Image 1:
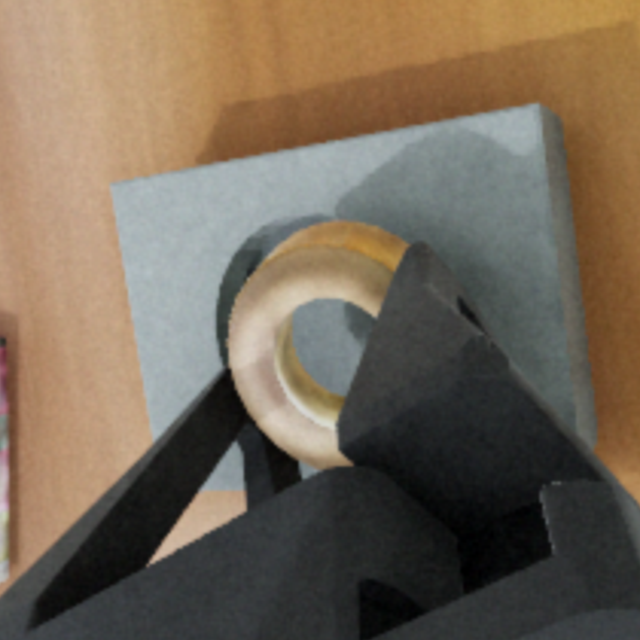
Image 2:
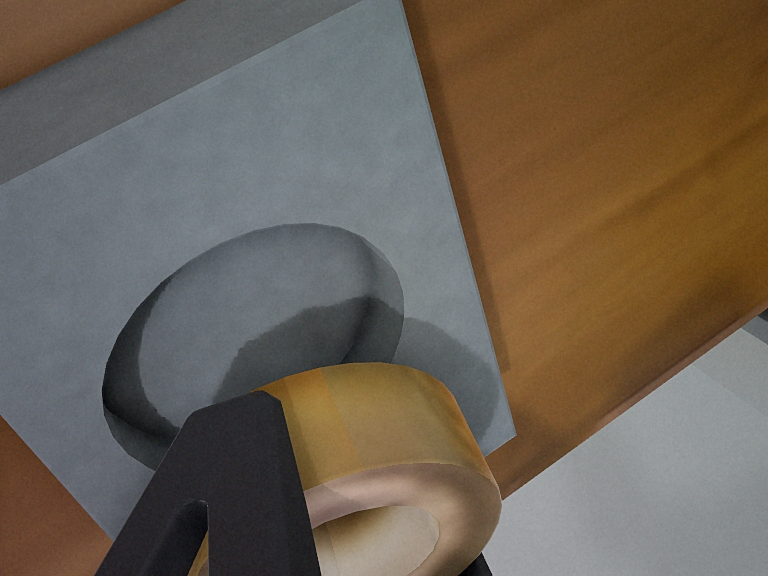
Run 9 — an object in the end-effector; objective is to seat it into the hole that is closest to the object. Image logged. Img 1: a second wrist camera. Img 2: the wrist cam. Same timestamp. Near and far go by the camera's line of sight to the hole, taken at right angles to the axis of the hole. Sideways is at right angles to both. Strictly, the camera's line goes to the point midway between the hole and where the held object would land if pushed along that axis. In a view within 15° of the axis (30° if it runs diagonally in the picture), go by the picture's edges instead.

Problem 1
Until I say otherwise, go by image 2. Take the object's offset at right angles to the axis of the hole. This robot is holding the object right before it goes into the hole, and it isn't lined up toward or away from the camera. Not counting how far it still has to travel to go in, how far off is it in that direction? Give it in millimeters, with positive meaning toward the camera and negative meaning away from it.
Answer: -13.4 mm
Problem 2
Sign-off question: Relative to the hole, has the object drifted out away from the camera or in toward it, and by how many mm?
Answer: Out away from the camera, 13.4 mm
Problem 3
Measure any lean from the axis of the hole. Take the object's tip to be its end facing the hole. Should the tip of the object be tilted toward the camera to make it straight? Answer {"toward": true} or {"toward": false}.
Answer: {"toward": false}
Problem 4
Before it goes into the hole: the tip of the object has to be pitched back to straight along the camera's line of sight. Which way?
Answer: Away from the lens
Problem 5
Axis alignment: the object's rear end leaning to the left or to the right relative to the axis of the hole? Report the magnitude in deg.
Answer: Left, 15°
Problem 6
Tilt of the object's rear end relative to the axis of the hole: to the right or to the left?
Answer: Left
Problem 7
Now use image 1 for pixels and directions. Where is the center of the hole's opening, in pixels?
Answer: (308, 330)
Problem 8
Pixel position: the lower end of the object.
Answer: (350, 336)
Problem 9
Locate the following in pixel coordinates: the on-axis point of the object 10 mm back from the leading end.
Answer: (338, 355)
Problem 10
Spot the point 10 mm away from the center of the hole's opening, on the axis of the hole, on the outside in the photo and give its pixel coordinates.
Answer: (288, 336)
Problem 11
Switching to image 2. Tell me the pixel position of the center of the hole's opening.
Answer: (265, 358)
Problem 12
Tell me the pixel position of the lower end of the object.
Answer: (316, 458)
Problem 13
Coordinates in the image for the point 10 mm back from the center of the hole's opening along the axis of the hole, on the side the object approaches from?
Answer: (292, 395)
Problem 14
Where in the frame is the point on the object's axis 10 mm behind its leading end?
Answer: (332, 513)
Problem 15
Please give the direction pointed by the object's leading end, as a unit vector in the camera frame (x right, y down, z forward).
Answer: [-0.30, -0.65, 0.70]
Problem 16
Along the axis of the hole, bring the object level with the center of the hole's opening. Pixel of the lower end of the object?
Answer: (288, 418)
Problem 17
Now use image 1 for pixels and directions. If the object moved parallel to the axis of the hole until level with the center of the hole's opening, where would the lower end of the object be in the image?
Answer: (368, 330)
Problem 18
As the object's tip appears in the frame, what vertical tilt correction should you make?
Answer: Tip tilted down
